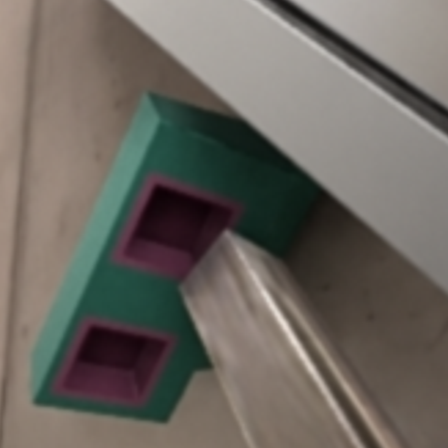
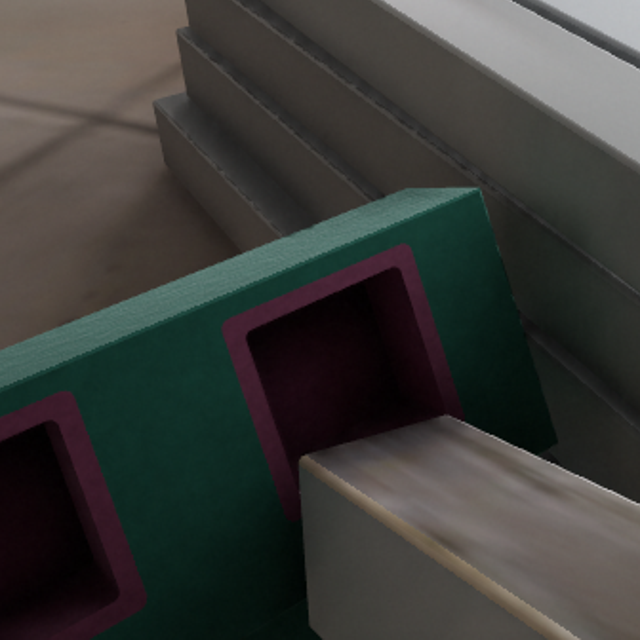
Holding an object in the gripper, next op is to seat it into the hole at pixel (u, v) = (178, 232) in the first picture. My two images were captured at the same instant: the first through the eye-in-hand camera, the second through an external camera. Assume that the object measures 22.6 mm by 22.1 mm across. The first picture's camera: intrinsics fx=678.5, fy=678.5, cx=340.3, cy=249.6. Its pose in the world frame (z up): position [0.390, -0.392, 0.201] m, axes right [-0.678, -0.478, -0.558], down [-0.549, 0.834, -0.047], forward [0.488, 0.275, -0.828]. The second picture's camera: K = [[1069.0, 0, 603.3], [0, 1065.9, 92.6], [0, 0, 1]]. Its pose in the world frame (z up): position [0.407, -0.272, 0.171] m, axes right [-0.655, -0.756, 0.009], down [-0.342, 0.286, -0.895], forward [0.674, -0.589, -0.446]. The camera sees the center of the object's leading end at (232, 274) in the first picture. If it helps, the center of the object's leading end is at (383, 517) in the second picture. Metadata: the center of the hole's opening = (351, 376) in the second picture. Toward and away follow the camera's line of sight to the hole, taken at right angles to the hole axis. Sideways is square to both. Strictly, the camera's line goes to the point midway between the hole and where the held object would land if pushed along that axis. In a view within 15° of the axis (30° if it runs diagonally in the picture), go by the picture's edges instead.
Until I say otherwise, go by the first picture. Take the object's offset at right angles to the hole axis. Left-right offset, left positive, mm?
-8.8 mm
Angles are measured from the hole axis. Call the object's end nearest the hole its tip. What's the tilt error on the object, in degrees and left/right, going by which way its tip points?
2° left
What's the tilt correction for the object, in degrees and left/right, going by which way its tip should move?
2° right
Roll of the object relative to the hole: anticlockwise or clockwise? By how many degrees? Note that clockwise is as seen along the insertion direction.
13 degrees clockwise
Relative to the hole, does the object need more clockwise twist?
No.
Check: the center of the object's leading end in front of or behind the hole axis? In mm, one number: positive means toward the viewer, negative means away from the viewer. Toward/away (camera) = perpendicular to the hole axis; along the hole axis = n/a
-15.3
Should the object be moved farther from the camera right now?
No
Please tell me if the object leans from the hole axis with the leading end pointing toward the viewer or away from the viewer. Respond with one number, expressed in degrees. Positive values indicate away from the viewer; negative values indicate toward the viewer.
-3
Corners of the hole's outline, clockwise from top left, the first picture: (155, 182), (234, 209), (200, 277), (121, 256)
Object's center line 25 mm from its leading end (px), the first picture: (261, 325)
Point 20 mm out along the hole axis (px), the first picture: (193, 267)
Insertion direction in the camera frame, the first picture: [-0.38, -0.48, 0.79]
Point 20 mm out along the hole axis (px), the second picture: (416, 399)
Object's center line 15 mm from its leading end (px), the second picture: (438, 555)
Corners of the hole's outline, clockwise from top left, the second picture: (243, 332), (398, 264), (447, 415), (300, 498)
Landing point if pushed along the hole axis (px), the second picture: (359, 503)
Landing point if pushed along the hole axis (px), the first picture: (225, 261)
